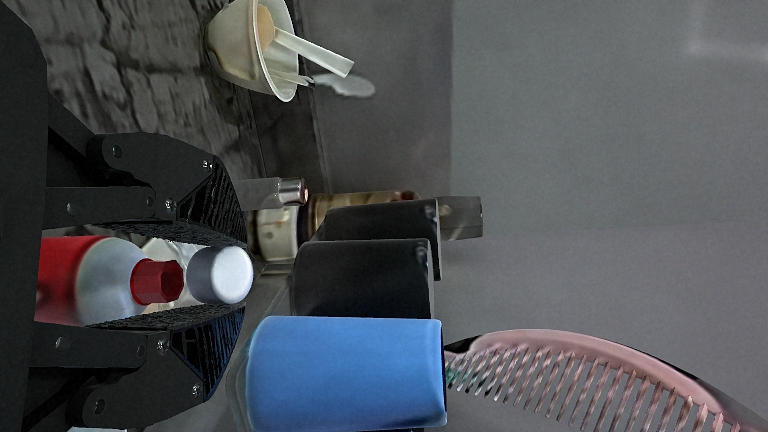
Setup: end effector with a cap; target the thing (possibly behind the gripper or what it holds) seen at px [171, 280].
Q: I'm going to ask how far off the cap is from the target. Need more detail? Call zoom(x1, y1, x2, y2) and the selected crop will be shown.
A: zoom(120, 200, 280, 360)
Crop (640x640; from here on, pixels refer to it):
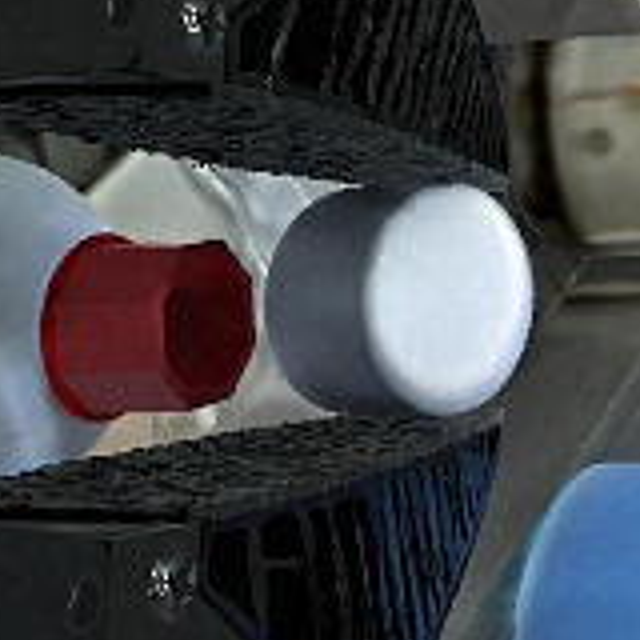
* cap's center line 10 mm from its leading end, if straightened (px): [441, 296]
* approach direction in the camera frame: [-0.99, 0.06, 0.16]
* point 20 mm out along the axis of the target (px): [387, 316]
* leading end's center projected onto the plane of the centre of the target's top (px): [207, 306]
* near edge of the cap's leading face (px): [255, 303]

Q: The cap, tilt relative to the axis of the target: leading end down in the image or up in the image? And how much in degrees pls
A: up, 1°
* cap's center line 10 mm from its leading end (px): [423, 298]
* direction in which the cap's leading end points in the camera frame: [-0.90, 0.07, 0.43]
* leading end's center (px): [349, 300]
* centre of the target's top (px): [206, 323]
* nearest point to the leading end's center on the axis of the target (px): [349, 317]

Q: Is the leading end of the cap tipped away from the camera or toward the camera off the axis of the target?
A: away

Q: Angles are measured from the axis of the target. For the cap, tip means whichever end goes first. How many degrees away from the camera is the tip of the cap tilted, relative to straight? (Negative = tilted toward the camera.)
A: 17°
